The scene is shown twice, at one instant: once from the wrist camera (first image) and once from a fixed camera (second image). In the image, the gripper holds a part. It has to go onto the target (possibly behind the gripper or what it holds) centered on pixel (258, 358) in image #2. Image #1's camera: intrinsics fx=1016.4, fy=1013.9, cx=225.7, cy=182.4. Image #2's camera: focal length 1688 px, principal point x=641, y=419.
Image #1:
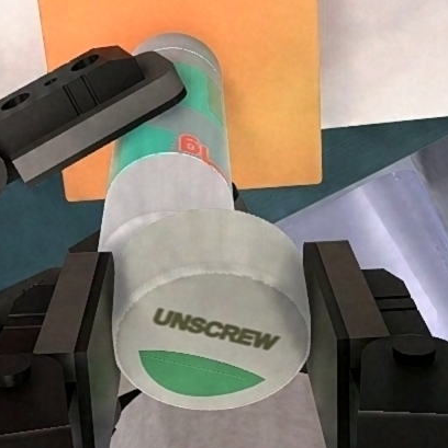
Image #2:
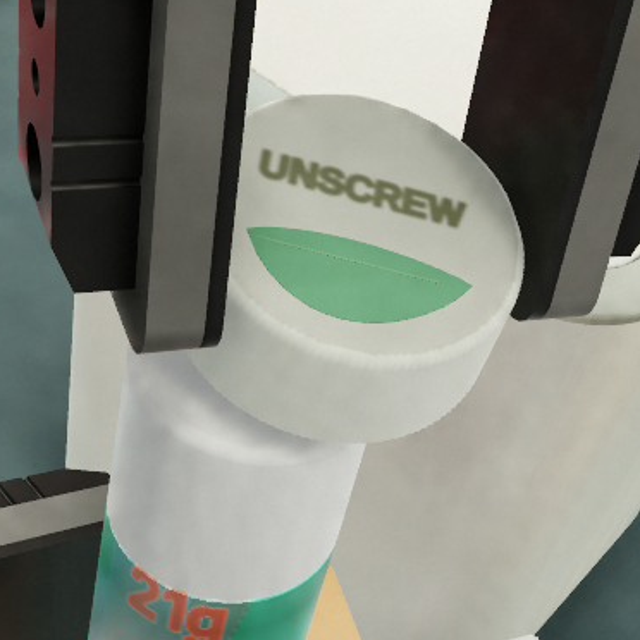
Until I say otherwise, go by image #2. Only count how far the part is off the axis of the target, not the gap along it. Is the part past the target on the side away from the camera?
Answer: Yes
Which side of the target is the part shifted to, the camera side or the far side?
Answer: The far side, 4.6 mm.
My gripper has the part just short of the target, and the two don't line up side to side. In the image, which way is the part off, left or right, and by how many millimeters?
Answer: Right, 5.7 mm
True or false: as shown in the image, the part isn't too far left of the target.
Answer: True
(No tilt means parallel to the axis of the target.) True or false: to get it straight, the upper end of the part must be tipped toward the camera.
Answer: False
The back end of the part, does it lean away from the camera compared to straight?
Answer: No
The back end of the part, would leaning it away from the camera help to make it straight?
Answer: Yes
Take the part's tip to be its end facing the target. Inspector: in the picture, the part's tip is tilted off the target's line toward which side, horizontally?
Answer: Left
